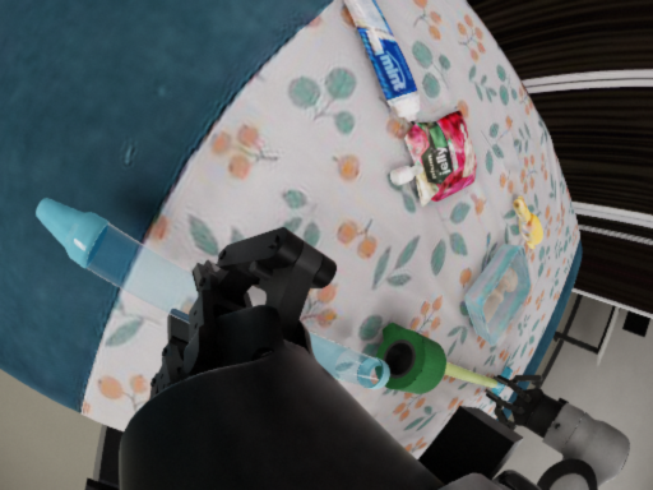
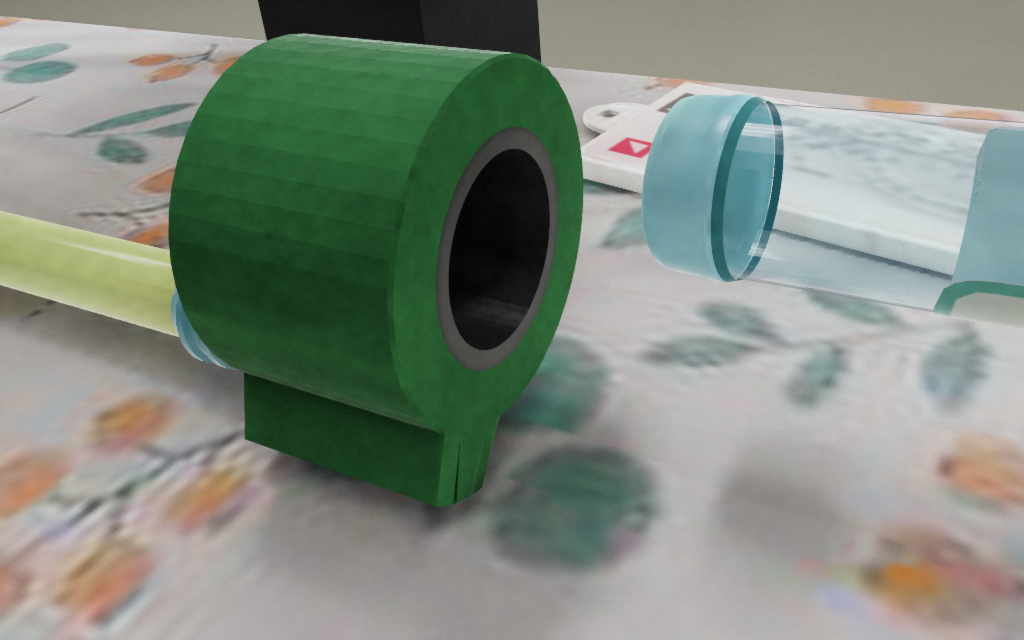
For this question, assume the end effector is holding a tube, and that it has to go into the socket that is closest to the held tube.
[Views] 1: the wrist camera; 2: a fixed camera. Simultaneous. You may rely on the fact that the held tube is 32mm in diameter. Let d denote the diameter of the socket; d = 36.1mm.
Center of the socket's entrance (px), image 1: (398, 358)
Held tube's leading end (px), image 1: (378, 375)
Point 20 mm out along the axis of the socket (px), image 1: (387, 354)
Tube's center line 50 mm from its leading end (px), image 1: (345, 364)
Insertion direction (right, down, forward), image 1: [0.75, 0.46, 0.47]
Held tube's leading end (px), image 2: (674, 182)
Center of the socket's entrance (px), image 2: (503, 251)
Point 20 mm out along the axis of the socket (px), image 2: (606, 271)
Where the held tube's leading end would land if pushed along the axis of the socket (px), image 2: (555, 164)
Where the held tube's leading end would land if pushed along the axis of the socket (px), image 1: (392, 378)
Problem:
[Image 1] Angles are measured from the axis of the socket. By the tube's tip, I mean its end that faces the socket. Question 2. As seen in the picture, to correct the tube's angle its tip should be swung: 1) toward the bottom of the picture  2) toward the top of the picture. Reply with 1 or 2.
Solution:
2
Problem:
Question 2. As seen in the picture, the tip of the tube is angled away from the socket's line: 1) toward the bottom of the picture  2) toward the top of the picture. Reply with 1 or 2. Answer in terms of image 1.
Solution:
1
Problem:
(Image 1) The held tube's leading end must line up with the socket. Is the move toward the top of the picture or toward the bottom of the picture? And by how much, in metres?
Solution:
Up, 0.0227 m
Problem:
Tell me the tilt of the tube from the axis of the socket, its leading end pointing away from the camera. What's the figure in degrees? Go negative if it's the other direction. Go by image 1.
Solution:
+3
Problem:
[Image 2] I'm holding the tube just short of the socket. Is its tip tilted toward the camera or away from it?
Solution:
Away from the camera.
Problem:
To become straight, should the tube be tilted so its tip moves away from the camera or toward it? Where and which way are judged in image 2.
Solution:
It should be tilted so its tip moves toward the camera.
